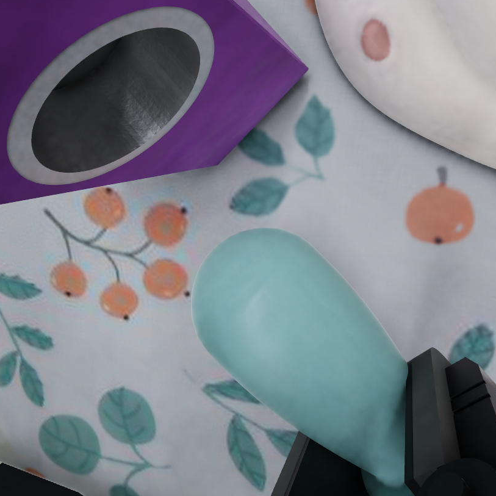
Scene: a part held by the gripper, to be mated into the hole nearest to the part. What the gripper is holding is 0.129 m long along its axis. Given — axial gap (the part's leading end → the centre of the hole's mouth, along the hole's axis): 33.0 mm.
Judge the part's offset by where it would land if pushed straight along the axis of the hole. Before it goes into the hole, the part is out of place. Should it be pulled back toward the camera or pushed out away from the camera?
Pulled back
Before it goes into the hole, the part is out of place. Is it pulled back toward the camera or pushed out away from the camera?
Pushed out
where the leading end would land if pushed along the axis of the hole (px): (121, 140)
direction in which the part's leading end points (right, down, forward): [-0.70, -0.71, -0.05]
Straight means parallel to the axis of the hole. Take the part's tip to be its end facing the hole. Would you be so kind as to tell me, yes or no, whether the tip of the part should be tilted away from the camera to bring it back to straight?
Yes
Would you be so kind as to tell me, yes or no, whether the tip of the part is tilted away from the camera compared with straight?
No
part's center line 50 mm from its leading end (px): (364, 399)
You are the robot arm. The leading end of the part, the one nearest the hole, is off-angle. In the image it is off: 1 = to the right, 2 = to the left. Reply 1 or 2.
2
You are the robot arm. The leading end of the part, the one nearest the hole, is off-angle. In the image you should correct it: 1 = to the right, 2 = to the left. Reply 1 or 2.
1
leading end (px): (213, 248)
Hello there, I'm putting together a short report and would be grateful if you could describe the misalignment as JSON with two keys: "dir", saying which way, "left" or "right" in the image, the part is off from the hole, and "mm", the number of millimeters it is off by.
{"dir": "left", "mm": 5.1}
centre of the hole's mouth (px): (126, 108)
